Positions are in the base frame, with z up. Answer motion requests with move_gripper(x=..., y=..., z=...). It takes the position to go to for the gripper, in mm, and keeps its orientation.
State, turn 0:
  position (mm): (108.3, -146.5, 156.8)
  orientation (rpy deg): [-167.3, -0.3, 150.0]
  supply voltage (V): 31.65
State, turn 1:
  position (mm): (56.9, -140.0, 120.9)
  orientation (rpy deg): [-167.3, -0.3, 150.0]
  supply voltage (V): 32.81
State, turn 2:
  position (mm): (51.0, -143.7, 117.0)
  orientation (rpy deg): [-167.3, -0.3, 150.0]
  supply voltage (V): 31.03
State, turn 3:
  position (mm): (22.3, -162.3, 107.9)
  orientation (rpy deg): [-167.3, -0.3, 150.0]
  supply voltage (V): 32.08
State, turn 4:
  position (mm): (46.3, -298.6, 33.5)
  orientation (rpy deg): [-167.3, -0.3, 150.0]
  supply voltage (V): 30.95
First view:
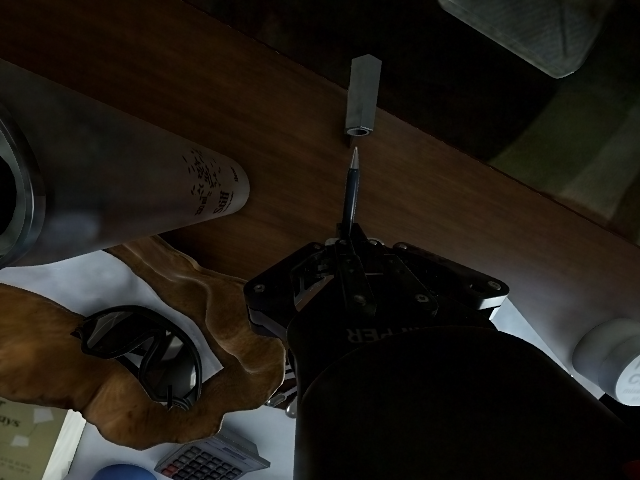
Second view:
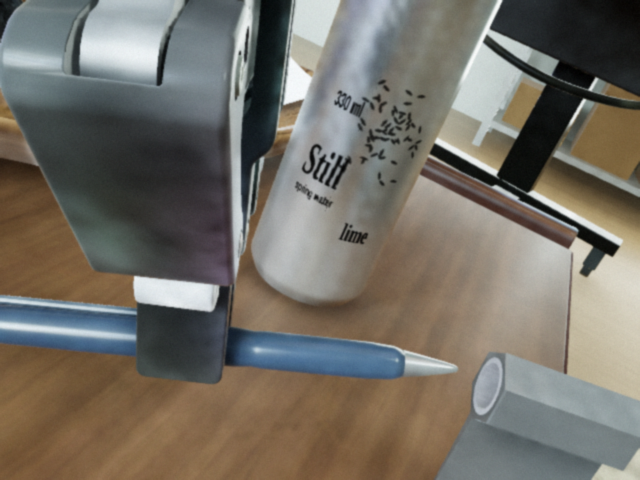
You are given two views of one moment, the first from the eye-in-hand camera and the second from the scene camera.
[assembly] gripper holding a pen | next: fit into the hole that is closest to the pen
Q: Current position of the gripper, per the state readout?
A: (46.3, -298.6, 33.5)
